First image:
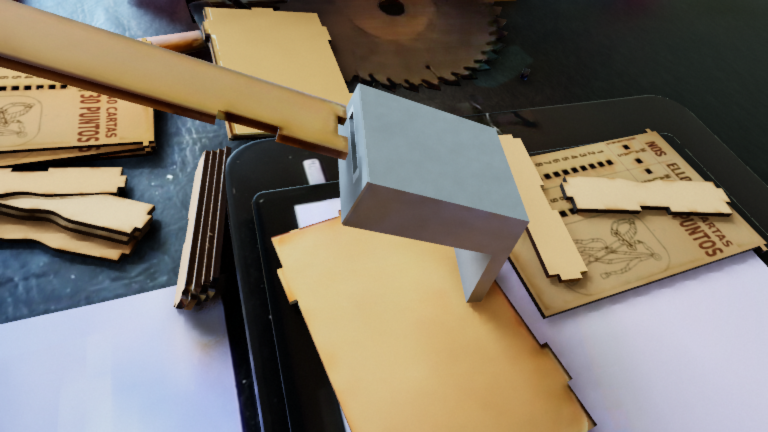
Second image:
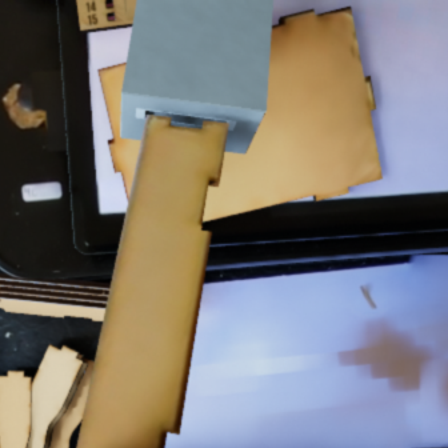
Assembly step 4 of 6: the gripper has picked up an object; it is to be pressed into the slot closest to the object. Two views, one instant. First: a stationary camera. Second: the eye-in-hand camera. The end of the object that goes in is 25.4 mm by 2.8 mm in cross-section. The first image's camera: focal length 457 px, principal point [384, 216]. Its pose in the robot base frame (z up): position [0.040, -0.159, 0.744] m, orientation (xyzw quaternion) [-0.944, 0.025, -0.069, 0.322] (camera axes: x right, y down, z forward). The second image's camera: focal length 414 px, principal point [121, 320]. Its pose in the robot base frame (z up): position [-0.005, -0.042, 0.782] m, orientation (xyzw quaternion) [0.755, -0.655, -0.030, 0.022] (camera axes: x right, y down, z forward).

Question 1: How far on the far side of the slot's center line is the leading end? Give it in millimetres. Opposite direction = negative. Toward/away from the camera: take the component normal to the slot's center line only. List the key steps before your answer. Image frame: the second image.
The second image: leading end at [187, 121], slot at [185, 119]
The first image: leading end at [345, 131], slot at [353, 141]
Let g be the gap along the axis, d the offset away from the second image's camera, and s the offset to the right in the second image
s ≈ 0.7 mm
In the second image it looks 0.6 mm out along the axis: 0.76 g + 0.66 d = 0.6
In the first image it looks -2.4 mm across the axis (down is positive): 0.82 d + 0.57 s = -2.4
Solving: g = 3.8 mm, d = -3.4 mm
So: -3.4
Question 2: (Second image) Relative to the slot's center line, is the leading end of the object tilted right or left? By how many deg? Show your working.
Leading end at [187, 121]
50 mm back along its center line: [159, 272]
If it were straight, that would be at [169, 271]
The difference has a component of 10.4 px left
At about 3.56 px/mm, that's 10.4 / 3.56 = 2.9 mm
Its rear end leans asin(2.9 / 50) = 3° that way, so its leading end points right
So: Right, 3°
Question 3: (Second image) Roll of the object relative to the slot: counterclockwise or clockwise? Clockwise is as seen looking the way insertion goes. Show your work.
Across its leading end, its midline runs from [146, 117] to [228, 126]
Matched to the slot, that would run from [146, 114] to [227, 129]
So it's rolled about 6° counterclockwise
So: Counterclockwise
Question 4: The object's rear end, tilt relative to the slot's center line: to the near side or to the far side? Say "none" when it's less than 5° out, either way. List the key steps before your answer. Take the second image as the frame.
Leading end at [187, 121]
50 mm back along its center line: [159, 272]
If it were straight, that would be at [169, 271]
The difference has a component of 1.9 px to the far side
At about 1.33 px/mm, that's 1.9 / 1.33 = 1.4 mm
Its rear end leans asin(1.4 / 50) = 2° that way, so its leading end points to the near side
So: none
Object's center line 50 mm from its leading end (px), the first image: [169, 79]
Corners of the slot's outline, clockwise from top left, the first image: [352, 110], [357, 167], [353, 175], [349, 118]
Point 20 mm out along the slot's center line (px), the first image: [290, 124]
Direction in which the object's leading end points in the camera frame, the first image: [0.92, 0.22, 0.33]
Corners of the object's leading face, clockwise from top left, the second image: [146, 114], [229, 122], [227, 129], [146, 120]
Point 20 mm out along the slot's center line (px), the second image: [178, 173]
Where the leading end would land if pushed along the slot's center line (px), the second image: [188, 111]
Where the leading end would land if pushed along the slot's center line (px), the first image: [357, 134]
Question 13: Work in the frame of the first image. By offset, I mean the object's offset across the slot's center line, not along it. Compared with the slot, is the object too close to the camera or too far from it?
Too close
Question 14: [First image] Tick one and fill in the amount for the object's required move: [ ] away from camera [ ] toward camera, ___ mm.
Away from camera, 2.5 mm
